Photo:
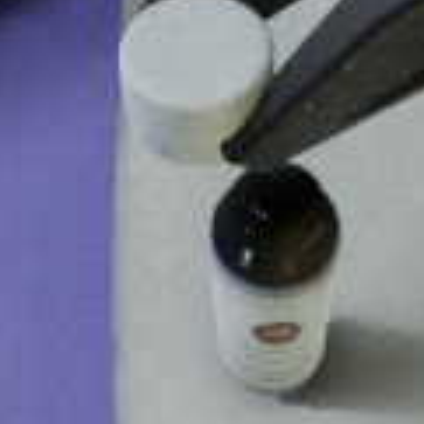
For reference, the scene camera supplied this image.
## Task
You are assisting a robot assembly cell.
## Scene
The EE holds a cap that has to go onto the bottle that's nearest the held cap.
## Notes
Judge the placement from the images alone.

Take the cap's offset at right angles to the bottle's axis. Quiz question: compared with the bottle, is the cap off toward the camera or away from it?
Away from it

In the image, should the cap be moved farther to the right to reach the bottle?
Yes

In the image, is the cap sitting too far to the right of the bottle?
No

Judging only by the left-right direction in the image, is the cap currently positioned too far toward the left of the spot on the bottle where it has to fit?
Yes
